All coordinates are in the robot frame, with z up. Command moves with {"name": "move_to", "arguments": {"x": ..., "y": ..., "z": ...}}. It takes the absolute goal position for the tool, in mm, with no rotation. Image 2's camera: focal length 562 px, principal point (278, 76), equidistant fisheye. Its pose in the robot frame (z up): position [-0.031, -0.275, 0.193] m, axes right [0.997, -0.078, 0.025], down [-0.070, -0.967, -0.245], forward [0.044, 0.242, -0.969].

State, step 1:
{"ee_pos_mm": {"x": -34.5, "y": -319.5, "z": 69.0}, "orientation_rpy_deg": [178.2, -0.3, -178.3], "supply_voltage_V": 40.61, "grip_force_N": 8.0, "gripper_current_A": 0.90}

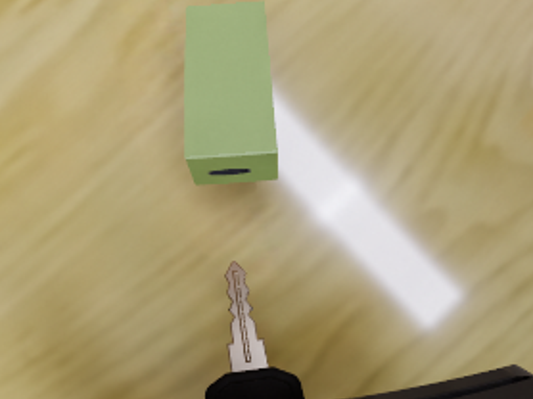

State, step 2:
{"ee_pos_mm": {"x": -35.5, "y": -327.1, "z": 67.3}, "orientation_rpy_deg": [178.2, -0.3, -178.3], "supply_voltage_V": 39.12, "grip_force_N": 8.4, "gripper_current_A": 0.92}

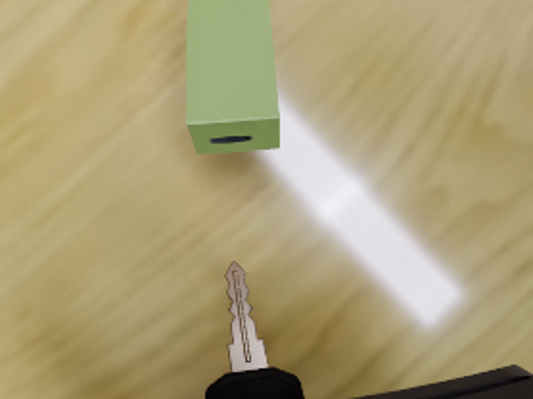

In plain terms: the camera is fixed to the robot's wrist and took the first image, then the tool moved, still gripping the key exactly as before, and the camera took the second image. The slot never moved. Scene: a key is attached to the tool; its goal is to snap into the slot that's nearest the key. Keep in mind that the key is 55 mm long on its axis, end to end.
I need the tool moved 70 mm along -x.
{"name": "move_to", "arguments": {"x": -105.5, "y": -327.1, "z": 67.3}}
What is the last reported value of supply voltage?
39.12 V
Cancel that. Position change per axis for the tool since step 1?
{"x": -1.0, "y": -7.6, "z": -1.7}
